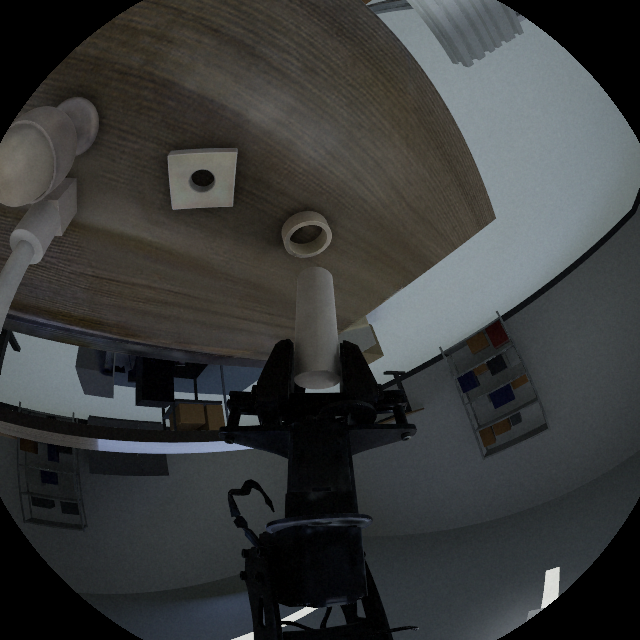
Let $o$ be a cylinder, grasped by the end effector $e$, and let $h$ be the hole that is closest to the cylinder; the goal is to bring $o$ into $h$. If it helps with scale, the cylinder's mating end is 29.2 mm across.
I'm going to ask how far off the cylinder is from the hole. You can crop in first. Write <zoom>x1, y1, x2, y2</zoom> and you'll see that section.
<zoom>200, 200, 430, 430</zoom>
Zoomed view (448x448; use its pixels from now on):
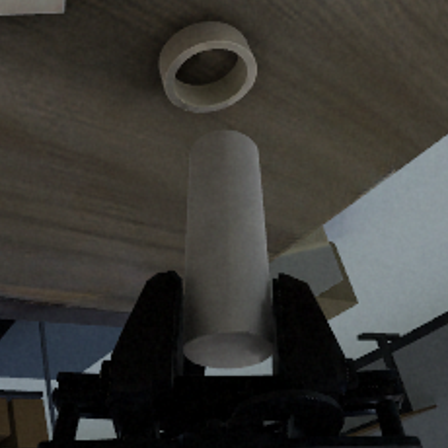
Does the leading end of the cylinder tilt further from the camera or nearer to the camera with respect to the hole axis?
further
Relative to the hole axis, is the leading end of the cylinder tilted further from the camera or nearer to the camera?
further
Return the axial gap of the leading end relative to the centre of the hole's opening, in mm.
26.7
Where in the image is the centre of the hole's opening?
(211, 79)
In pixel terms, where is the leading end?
(224, 155)
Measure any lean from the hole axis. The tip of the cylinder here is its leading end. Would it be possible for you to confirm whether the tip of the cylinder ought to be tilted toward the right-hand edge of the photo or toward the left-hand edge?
It ought to be tilted toward the left-hand edge.
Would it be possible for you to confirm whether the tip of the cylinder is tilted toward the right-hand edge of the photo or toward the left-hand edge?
It is tilted toward the right-hand edge.
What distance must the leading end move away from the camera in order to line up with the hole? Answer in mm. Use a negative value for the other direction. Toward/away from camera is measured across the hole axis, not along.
-19.3
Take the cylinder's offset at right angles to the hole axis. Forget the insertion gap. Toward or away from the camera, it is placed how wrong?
Too far away from the camera
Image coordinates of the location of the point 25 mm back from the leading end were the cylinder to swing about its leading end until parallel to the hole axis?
(239, 202)
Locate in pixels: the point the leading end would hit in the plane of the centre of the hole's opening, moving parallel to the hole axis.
(210, 112)
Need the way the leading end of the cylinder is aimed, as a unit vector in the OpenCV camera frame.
[-0.02, -0.79, 0.62]
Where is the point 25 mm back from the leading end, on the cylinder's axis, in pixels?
(224, 199)
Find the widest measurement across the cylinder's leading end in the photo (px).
69
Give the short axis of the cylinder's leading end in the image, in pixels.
50
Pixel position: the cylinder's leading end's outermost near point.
(216, 130)
